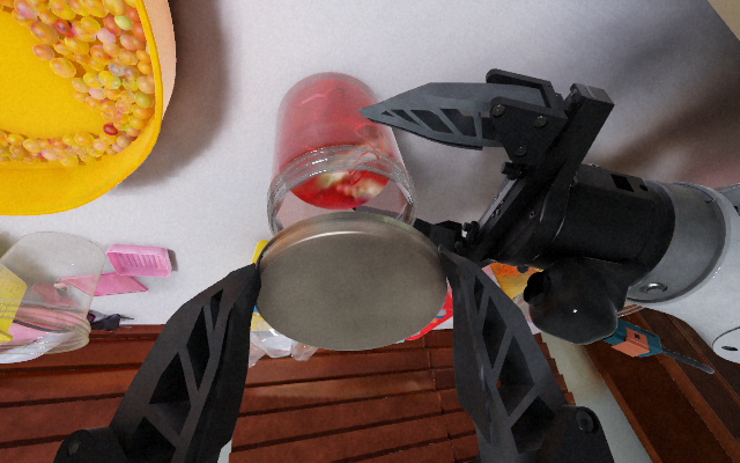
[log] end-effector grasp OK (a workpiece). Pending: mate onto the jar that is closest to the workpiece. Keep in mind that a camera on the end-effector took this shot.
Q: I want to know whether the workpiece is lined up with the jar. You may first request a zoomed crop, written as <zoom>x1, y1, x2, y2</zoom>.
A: <zoom>180, 90, 520, 430</zoom>
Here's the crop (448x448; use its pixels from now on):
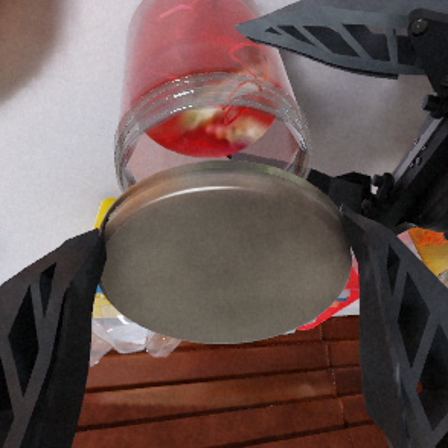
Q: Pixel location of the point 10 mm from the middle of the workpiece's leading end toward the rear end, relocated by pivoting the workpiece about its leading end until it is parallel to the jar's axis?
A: x=229, y=285
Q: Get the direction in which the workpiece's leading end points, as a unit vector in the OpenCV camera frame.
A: [-0.05, -0.64, 0.77]
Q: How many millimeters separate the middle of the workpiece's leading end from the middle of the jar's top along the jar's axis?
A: 39.7 mm
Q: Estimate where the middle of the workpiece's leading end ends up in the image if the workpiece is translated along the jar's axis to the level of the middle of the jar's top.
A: x=214, y=171
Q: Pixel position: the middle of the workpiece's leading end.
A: x=225, y=258
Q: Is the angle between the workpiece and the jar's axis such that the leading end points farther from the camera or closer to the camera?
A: Farther
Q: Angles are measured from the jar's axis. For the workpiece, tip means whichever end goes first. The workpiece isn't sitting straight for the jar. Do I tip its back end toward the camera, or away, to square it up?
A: Away
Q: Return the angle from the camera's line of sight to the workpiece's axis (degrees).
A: 51 degrees
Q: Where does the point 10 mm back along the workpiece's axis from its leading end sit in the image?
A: x=225, y=282
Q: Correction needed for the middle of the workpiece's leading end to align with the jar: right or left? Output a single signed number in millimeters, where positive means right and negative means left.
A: +1.2
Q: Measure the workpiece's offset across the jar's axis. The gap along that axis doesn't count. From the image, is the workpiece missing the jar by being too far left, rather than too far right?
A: Yes
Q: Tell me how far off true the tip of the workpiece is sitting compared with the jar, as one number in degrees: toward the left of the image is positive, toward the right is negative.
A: -6°
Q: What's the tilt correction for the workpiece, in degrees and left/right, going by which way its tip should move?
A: 6° left
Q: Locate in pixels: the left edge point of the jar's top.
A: x=119, y=190
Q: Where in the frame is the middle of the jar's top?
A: x=218, y=178
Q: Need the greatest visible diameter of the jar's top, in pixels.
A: 199 px
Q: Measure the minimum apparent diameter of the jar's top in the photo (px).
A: 126 px
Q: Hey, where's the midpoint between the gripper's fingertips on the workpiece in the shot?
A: x=226, y=210
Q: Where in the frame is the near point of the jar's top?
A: x=208, y=101
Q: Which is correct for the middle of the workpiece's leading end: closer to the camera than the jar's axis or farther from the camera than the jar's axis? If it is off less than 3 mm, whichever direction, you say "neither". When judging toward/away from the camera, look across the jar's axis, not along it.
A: Closer
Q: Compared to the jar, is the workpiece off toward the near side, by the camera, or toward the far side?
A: Toward the near side, 4.7 mm.
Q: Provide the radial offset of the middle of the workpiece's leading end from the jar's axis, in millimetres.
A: 4.8 mm
